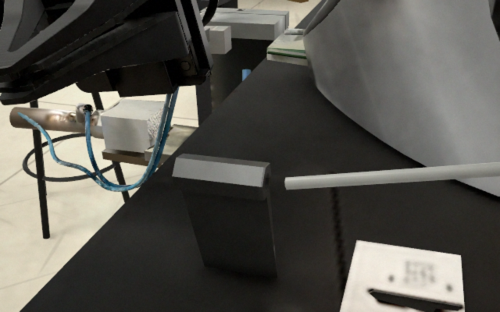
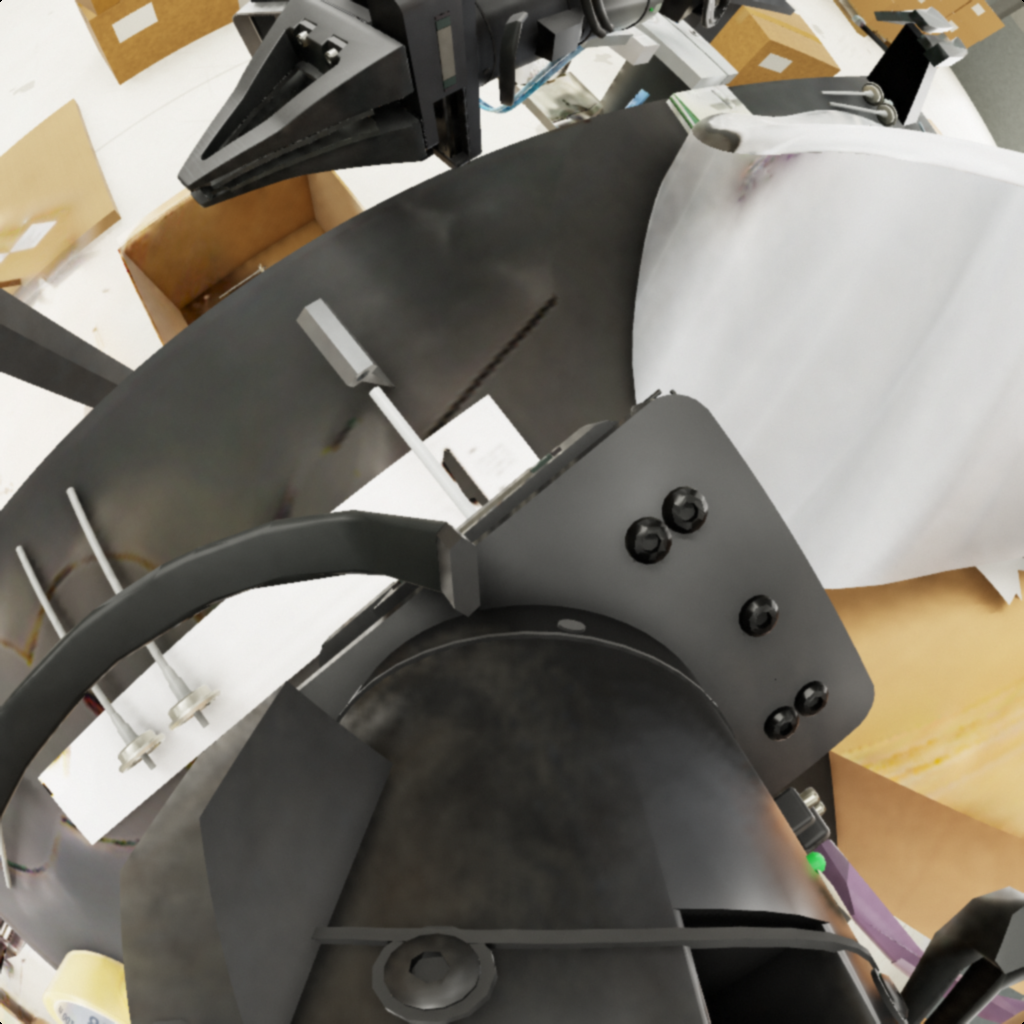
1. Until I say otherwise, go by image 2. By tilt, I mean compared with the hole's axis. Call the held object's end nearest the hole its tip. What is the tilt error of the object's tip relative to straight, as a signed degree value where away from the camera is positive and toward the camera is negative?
+14°
